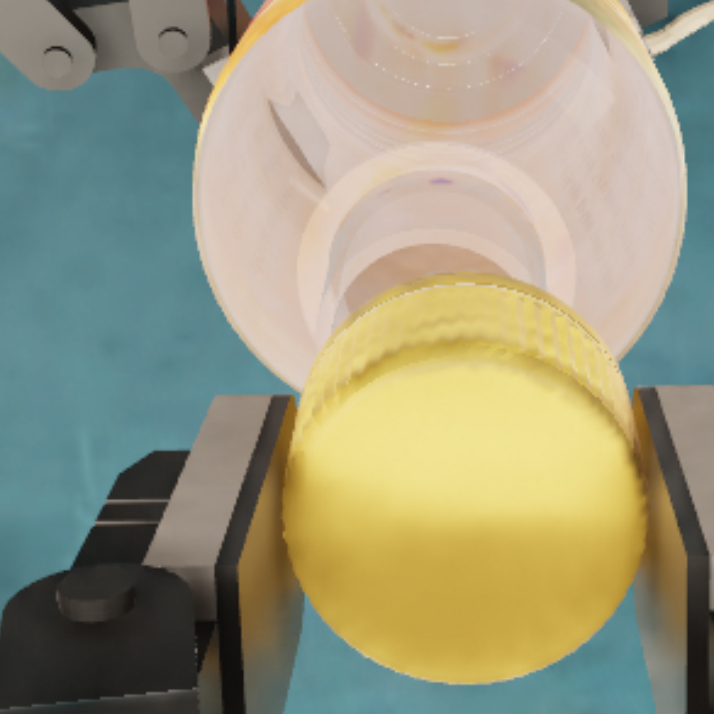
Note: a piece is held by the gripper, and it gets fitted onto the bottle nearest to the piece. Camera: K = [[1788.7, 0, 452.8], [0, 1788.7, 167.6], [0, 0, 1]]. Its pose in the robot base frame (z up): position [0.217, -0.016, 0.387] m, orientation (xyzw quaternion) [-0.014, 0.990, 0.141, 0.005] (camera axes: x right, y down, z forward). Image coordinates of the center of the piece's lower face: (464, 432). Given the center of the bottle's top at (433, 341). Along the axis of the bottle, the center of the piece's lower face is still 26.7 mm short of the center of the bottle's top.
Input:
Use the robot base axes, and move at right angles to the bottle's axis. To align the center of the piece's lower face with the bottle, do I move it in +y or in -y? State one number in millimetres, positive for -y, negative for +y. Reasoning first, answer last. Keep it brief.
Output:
Move right ≈ -3.4 mm, along [-1.00, 0.02, 0.00]
Move away from the camera ≈ 1.9 mm, along [0.02, 1.00, 0.00]
y: -3.4 × 0.02 + 1.9 × 1.0 = 1.8 mm
Answer: -1.8

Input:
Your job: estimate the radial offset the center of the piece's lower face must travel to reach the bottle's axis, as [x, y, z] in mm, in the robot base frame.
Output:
[3.4, 1.8, 0.0]

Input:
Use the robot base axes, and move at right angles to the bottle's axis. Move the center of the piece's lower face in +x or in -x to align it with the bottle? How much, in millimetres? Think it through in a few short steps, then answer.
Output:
Move right ≈ -3.4 mm, along [-1.00, 0.02, 0.00]
Move away from the camera ≈ 1.9 mm, along [0.02, 1.00, 0.00]
x: -3.4 × -1.0 + 1.9 × 0.02 = 3.4 mm
Answer: 3.4 mm +x

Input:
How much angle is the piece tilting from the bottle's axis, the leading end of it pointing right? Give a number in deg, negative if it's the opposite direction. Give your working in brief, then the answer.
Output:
Leading end at (464, 432)
20 mm back along its center line: (465, 521)
If it were straight, that would be at (462, 537)
The difference has a component of 2.4 px right
At about 12.43 px/mm, that's 2.4 / 12.43 = 0.2 mm
Its rear end leans asin(0.2 / 20) = 1° that way, so its leading end points left
Answer: -1

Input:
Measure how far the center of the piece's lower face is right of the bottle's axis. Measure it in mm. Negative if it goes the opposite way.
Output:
+3.4

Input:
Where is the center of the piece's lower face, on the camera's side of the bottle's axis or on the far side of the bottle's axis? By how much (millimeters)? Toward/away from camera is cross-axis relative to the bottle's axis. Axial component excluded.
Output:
1.9 mm to the camera's side

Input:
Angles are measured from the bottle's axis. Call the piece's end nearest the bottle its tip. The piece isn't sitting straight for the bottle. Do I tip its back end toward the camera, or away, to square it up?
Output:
Away
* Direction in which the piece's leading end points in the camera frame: [0.00, -0.21, 0.98]
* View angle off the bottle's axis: 22 degrees
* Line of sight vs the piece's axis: 21 degrees
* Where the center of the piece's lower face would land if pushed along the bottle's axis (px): (466, 326)
